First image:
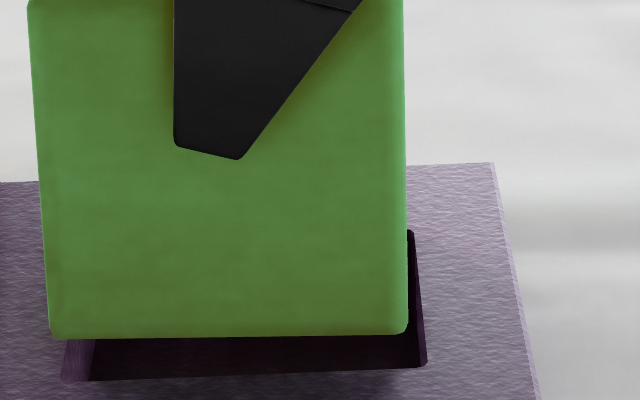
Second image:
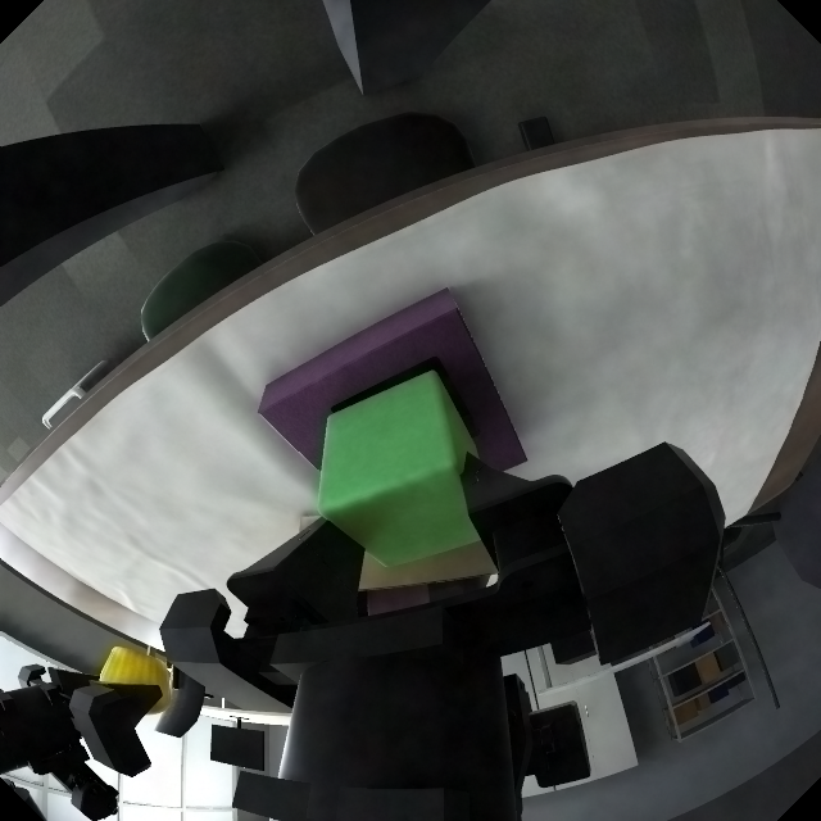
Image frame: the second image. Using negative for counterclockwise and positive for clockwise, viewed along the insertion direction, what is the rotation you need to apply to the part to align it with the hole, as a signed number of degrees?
-1.8°

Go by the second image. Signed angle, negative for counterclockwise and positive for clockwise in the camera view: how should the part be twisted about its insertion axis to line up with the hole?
-1.8°

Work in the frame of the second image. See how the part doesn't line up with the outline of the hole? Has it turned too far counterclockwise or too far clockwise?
clockwise

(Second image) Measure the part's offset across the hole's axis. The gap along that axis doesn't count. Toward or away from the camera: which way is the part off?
Away from the camera

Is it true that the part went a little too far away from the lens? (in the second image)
Yes

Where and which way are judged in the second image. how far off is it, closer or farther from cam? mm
farther, 2.7 mm

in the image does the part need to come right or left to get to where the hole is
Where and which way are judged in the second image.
right

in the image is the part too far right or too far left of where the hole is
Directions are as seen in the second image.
too far left
